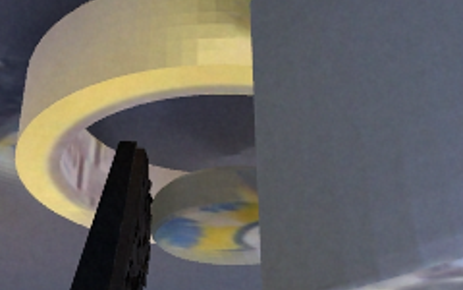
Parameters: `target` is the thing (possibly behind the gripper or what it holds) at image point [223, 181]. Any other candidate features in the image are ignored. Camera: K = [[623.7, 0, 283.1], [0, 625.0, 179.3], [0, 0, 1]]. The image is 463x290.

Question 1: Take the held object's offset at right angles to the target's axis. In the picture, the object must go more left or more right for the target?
More left
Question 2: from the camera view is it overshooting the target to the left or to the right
to the right
